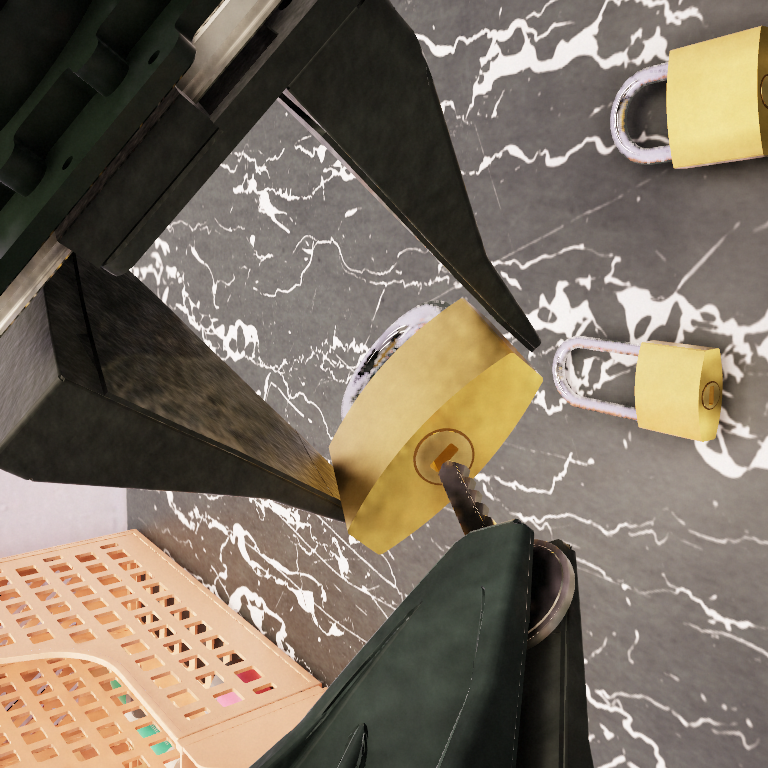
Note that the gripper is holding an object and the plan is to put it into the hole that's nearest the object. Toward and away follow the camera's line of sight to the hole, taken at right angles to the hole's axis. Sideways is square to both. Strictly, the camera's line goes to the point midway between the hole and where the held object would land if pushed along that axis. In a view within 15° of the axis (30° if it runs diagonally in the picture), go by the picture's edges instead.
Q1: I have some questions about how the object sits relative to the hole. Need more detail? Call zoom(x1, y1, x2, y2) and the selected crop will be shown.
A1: zoom(300, 370, 520, 590)
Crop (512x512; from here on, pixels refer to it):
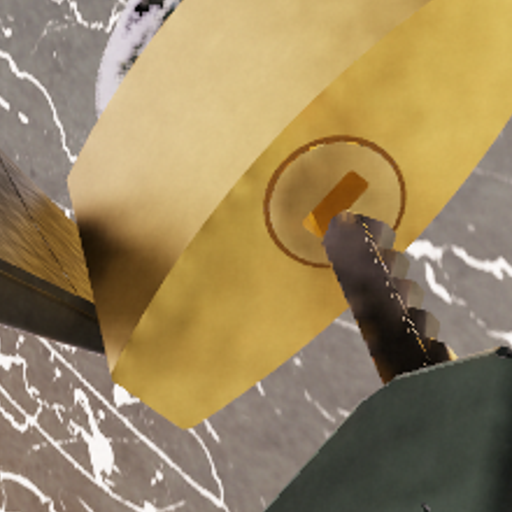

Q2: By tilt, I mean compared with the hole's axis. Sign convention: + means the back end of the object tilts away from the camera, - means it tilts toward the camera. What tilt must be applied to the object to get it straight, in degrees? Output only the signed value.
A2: -11

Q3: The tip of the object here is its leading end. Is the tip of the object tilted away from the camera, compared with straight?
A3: No

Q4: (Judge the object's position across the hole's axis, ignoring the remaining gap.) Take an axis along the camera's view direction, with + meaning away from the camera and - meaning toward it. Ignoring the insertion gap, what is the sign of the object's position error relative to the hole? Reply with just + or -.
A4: -

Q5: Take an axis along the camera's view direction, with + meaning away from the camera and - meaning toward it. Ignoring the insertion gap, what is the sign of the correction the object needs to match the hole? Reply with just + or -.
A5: +

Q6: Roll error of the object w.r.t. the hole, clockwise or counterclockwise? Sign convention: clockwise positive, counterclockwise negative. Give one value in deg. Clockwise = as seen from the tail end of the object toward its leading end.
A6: 10
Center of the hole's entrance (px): (335, 204)
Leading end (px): (341, 221)
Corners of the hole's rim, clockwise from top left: (350, 167), (371, 183), (321, 239), (300, 224)
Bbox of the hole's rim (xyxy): [300, 167, 371, 239]
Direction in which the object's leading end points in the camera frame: [-0.22, -0.51, 0.84]
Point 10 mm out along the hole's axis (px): (364, 258)
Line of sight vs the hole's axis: 28°
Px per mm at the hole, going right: 12.3
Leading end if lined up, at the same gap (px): (367, 263)
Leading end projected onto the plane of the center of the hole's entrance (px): (311, 163)
